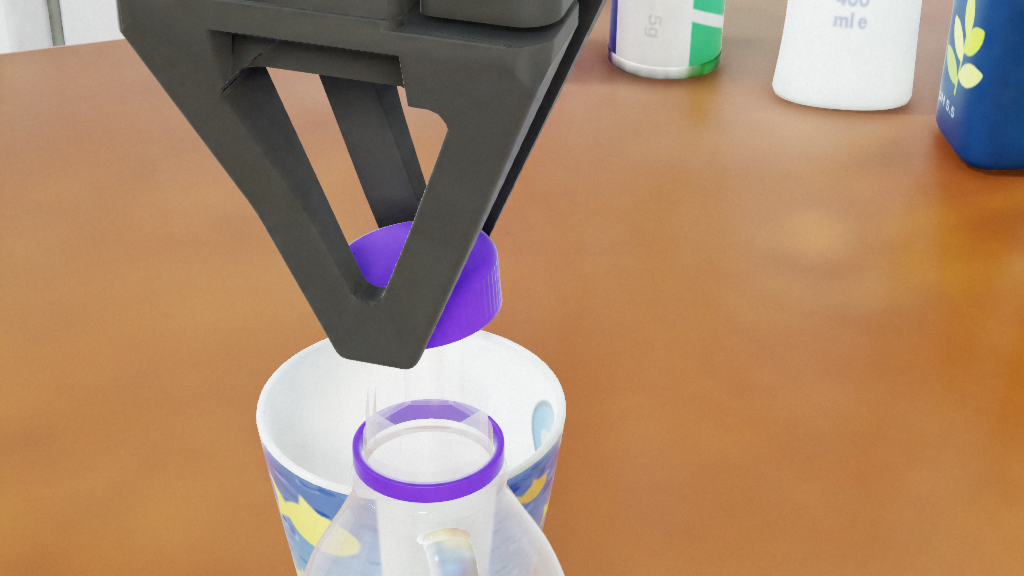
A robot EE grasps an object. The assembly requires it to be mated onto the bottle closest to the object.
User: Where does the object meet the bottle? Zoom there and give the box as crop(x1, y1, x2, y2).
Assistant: crop(240, 210, 530, 500)
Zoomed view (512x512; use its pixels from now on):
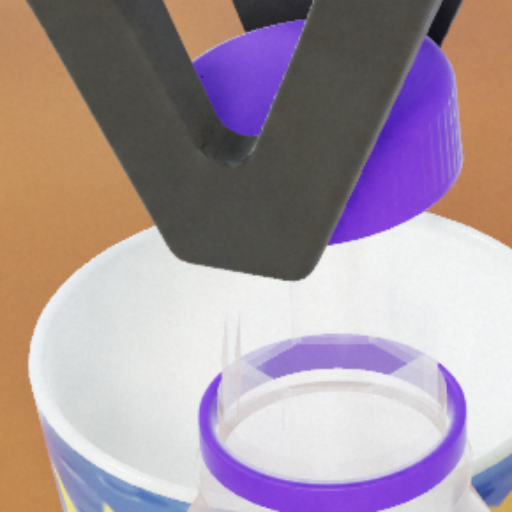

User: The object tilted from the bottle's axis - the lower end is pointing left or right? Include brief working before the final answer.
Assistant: Lower end at (321, 175)
10 mm back along its center line: (307, 90)
If it were straight, that would be at (319, 91)
The difference has a component of 11.9 px left
At about 9.86 px/mm, that's 11.9 / 9.86 = 1.2 mm
Its top leans asin(1.2 / 10) = 7° that way, so its lower end points right
Answer: right

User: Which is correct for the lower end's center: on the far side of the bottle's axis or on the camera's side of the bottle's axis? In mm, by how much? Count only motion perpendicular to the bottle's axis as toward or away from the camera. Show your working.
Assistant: Lower end at (321, 175), bottle at (331, 332)
Gap along the axis ≈ 19.8 mm
Pushed straight on, it lands at (324, 333)
Its miss has a component of 1.0 px towards the camera
Scale that way ≈ 5.3 px/mm
Offset = 1.0 / 5.3 = 0.2 mm
Answer: 0.2 mm to the camera's side

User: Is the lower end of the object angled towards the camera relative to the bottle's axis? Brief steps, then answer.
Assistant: Lower end at (321, 175)
10 mm back along its center line: (307, 90)
If it were straight, that would be at (319, 91)
The difference has a component of 1.7 px away from the camera
At about 4.89 px/mm, that's 1.7 / 4.89 = 0.3 mm
Its top leans asin(0.3 / 10) = 2° that way, so its lower end points towards the camera
Answer: yes
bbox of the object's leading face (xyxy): [179, 105, 462, 250]
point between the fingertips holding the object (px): (294, 189)
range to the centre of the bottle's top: 32.4 cm
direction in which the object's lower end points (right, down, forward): [0.12, 0.87, 0.48]
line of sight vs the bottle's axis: 56°
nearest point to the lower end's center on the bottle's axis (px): (327, 173)
